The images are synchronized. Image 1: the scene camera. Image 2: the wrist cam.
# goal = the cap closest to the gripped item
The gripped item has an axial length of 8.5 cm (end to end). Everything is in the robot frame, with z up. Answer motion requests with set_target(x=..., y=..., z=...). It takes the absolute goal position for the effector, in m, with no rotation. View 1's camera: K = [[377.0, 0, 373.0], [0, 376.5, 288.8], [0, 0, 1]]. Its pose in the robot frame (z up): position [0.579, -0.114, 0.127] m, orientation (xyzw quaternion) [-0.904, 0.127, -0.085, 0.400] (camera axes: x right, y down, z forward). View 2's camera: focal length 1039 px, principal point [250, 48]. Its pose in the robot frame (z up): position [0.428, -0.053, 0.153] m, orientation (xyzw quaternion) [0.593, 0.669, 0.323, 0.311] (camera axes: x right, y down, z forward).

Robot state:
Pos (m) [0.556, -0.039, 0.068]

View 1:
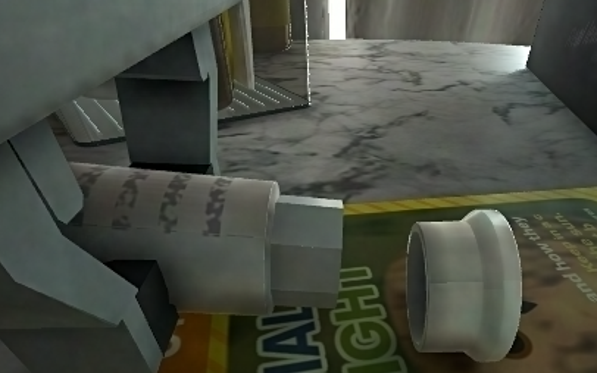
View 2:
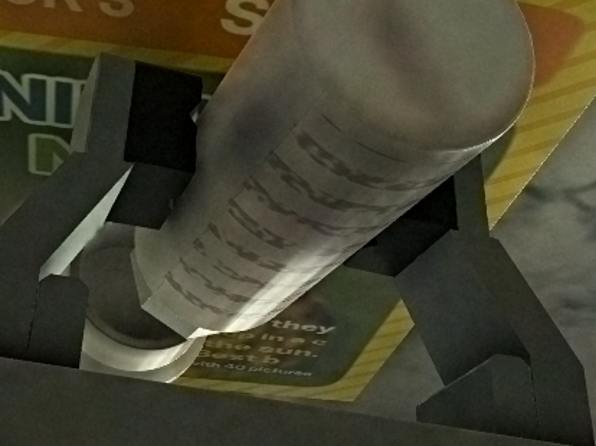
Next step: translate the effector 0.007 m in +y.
set_target(x=0.556, y=-0.032, z=0.068)
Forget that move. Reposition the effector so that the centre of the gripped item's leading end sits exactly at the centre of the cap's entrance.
set_target(x=0.571, y=-0.048, z=0.063)
